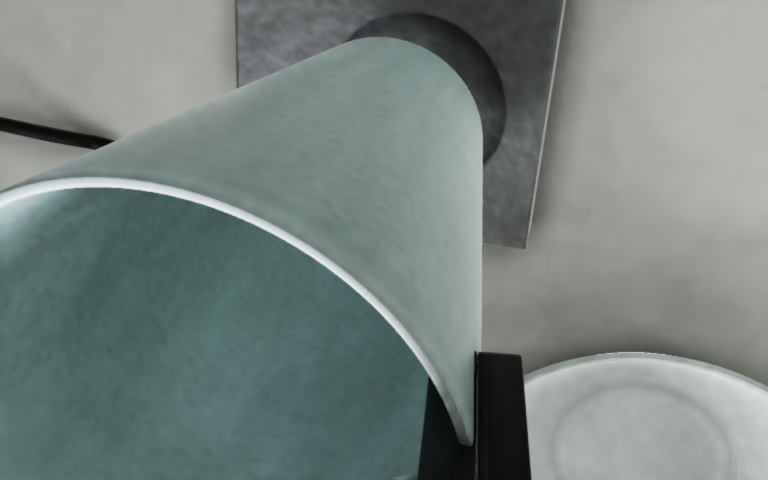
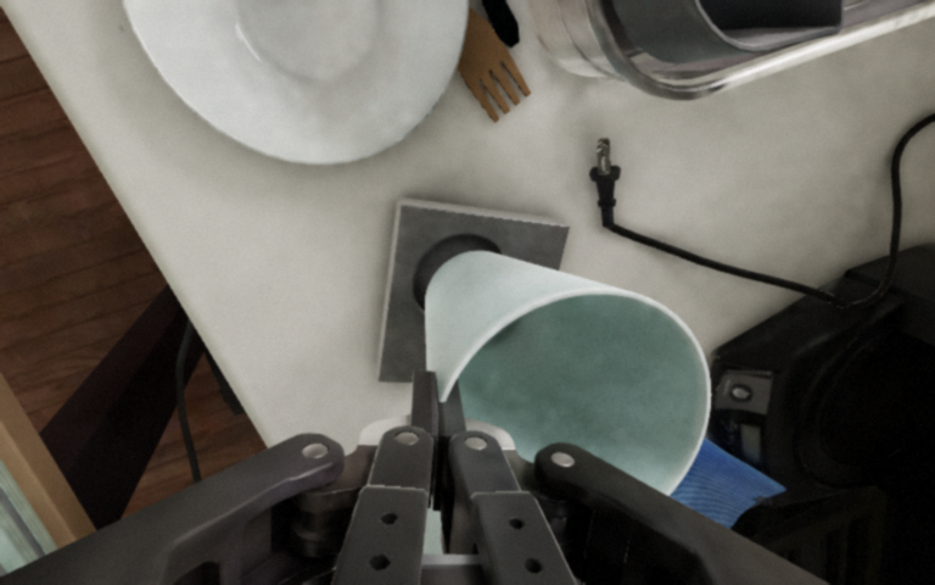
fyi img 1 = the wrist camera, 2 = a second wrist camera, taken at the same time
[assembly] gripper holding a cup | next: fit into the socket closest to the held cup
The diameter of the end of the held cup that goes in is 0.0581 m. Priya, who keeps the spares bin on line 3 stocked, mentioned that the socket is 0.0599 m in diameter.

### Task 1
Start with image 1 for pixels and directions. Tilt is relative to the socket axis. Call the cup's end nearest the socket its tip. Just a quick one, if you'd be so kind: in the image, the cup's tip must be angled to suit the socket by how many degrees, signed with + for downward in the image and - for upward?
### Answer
+5°
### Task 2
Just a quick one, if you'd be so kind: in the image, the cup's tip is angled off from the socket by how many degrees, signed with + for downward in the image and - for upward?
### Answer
-5°
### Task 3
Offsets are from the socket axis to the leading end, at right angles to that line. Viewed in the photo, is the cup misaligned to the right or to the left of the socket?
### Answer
Left
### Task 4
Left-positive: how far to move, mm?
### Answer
-0.9 mm
